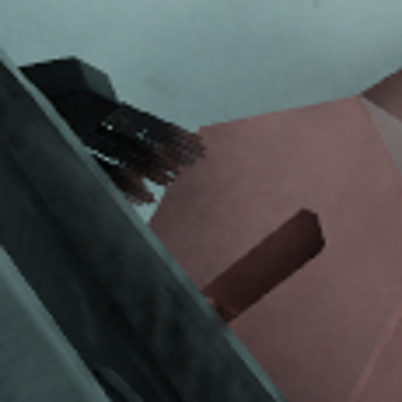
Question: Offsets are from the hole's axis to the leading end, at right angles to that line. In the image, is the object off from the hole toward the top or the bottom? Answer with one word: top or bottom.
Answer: top
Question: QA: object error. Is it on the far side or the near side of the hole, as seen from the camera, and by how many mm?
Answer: Far side, 9 mm
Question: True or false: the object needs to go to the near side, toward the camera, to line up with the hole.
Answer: True
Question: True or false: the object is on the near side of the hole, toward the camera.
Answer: False
